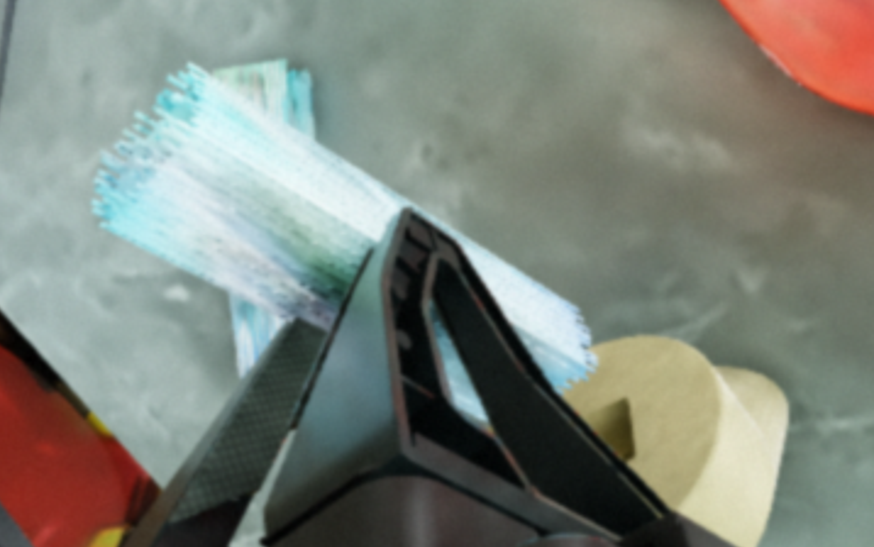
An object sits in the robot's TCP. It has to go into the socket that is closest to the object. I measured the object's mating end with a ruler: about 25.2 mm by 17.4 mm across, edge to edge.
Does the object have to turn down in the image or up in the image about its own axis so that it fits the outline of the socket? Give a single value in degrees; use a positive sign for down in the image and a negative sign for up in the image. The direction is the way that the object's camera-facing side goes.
0
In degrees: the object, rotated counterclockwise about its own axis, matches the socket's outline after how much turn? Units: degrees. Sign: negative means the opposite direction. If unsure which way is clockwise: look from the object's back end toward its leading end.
0
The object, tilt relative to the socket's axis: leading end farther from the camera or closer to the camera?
Farther
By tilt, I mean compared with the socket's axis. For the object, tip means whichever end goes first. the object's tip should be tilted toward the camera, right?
yes
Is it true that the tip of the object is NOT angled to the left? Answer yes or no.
yes
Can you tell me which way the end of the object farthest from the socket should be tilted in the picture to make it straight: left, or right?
Right
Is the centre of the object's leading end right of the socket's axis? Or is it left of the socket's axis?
Right
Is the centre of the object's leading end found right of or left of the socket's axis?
Right
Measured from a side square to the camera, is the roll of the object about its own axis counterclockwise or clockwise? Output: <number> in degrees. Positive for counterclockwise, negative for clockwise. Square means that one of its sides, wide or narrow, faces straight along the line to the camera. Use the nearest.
-36
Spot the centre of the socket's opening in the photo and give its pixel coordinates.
[578, 450]
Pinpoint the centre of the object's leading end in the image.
[547, 374]
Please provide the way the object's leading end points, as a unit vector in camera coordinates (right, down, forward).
[0.72, 0.46, 0.52]
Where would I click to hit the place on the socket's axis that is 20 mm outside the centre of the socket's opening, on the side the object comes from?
[526, 390]
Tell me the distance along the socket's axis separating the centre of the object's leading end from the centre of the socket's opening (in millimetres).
19.8 mm
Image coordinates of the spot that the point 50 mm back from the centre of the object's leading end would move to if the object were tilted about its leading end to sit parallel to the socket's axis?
[402, 202]
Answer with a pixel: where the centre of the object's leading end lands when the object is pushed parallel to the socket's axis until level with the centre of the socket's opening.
[598, 434]
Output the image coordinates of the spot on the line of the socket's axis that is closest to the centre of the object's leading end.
[526, 391]
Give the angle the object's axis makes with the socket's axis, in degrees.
19°
